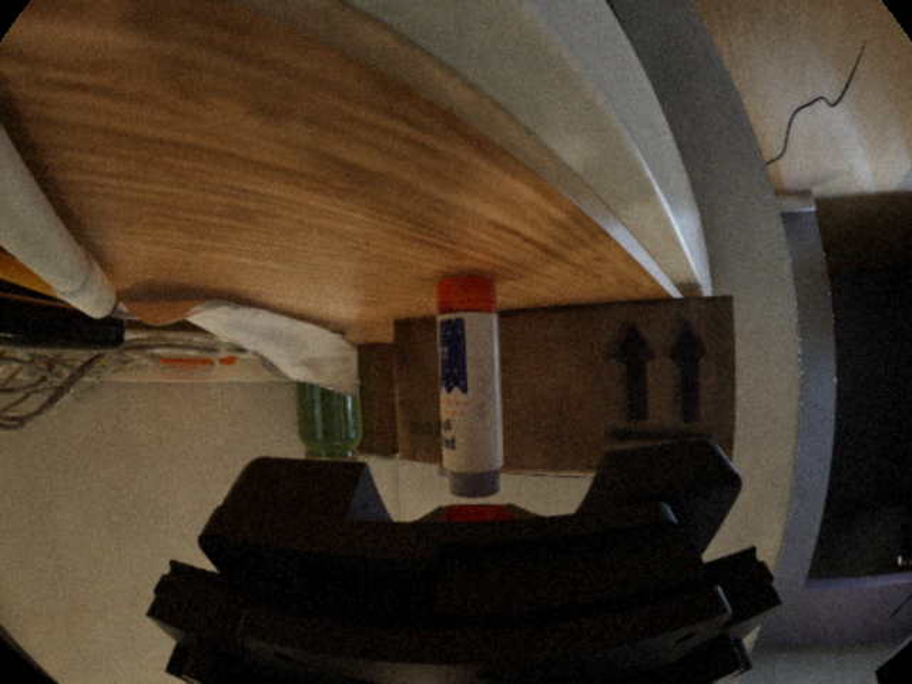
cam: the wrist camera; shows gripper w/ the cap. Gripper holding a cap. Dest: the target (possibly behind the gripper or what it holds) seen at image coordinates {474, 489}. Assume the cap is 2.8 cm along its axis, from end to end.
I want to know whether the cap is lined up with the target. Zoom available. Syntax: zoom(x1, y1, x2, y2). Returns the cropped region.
zoom(410, 430, 560, 580)
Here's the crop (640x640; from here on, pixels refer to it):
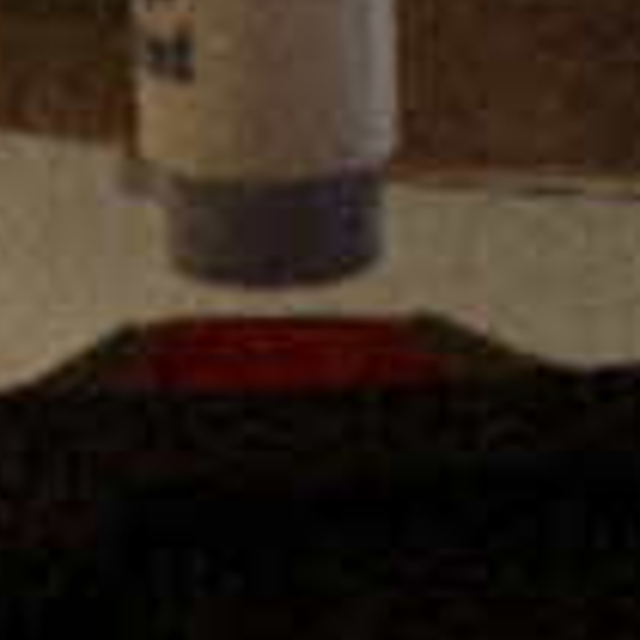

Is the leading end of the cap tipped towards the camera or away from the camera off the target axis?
Away

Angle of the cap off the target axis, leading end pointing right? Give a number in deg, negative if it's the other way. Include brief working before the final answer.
Leading end at (278, 319)
10 mm back along its center line: (279, 415)
If it were straight, that would be at (279, 407)
The difference has a component of 0.1 px left
At about 9.83 px/mm, that's 0.1 / 9.83 = 0.0 mm
Its rear end leans asin(0.0 / 10) = 0° that way
Answer: 0
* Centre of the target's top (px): (272, 253)
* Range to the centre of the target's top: 16.6 cm
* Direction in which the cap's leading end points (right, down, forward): [0.00, -0.92, 0.39]
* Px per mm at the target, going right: 10.0
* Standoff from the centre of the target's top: 7.3 mm
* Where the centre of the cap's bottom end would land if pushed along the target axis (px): (277, 253)
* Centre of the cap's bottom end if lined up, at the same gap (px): (273, 320)
